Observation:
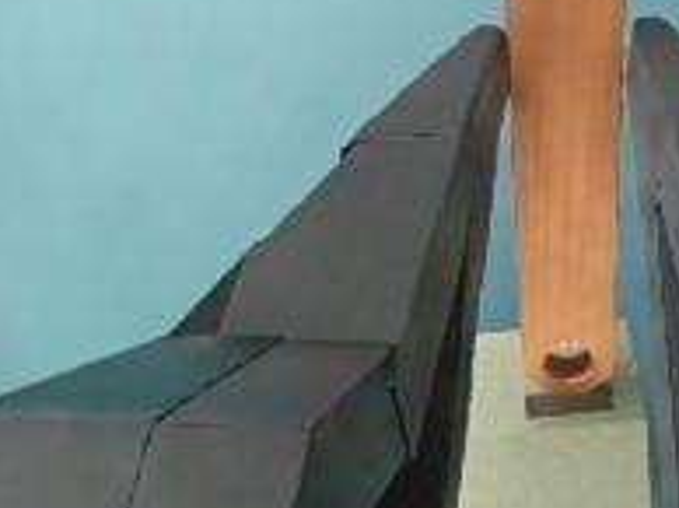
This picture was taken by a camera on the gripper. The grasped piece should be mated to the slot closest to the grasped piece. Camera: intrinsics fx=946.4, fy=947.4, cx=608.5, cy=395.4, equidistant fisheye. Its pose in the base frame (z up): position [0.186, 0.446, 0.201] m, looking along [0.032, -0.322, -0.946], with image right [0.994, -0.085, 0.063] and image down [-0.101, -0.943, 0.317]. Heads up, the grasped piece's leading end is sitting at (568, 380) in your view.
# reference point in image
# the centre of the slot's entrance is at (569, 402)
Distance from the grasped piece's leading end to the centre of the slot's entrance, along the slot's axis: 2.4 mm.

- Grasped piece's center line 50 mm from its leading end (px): (565, 114)
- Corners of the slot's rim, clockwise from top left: (525, 394), (612, 385), (616, 410), (525, 419)
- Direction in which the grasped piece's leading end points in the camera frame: [-0.02, 0.67, 0.74]
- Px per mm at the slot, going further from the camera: 3.7
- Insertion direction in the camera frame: [0.06, 0.80, 0.60]
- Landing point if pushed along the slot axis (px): (569, 392)
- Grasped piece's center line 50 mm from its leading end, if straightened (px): (538, 88)
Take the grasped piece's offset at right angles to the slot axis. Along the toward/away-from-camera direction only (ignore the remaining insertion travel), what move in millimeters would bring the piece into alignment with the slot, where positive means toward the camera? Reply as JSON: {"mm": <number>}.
{"mm": 2.6}
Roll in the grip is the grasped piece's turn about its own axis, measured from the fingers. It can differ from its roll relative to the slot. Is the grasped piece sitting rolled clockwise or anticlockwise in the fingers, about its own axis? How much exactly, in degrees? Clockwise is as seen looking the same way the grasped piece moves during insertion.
0°
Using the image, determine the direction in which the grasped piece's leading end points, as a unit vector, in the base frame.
[-0.07, -0.87, -0.49]
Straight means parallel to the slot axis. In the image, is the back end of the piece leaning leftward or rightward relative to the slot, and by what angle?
Rightward, 4°
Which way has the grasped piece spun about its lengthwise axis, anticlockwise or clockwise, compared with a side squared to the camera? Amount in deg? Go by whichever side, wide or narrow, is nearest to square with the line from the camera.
Anticlockwise, 1°
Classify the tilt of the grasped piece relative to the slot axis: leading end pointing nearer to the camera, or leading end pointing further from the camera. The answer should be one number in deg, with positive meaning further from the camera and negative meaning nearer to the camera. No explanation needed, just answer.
11
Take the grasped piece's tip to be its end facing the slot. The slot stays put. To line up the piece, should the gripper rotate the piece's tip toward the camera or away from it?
Rotate the tip 11° toward the camera.
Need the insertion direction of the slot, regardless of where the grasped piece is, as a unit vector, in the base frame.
[0.00, -0.95, -0.31]
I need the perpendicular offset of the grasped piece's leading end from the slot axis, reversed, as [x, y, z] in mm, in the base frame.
[-0.1, -0.8, 2.5]
